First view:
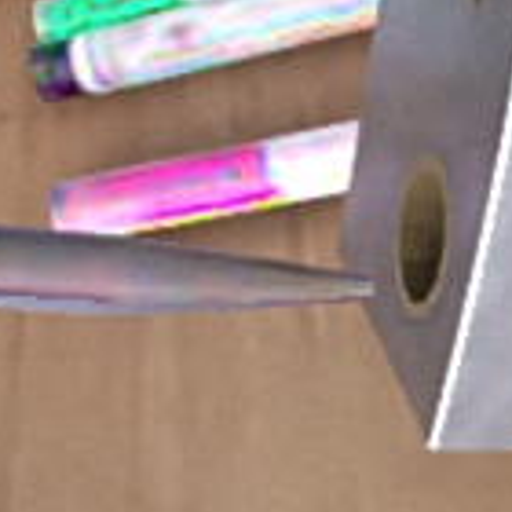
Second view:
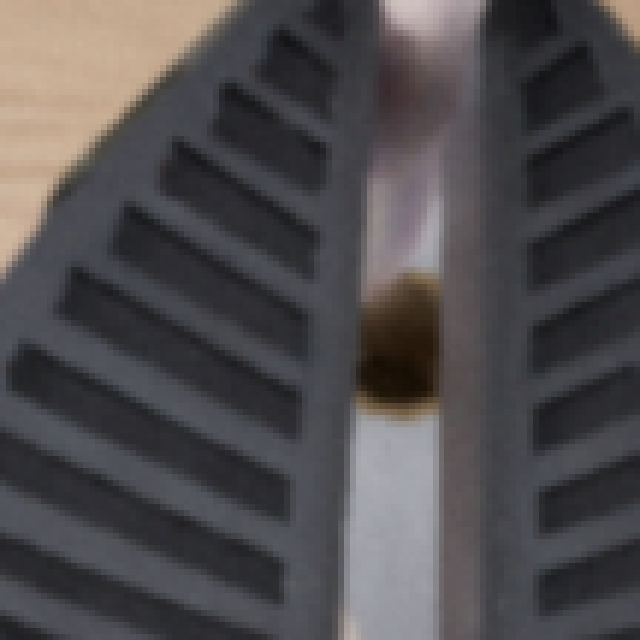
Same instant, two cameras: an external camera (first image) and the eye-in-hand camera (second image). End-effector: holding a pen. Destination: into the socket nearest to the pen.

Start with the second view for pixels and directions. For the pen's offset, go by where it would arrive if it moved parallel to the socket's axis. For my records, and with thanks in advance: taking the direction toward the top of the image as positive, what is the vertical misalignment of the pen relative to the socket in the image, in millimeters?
+3.6 mm

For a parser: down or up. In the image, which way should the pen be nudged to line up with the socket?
down
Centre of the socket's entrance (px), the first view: (421, 234)
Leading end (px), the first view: (370, 288)
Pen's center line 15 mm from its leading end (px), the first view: (196, 279)
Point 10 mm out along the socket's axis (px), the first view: (308, 229)
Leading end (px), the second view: (368, 292)
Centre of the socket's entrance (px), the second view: (399, 342)
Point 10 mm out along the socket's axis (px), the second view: (407, 317)
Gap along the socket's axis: 4.1 mm
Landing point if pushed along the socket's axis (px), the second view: (366, 303)
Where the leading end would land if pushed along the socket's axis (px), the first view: (415, 289)

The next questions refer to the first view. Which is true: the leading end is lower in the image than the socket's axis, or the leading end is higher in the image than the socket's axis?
Lower

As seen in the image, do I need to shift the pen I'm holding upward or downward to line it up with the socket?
upward
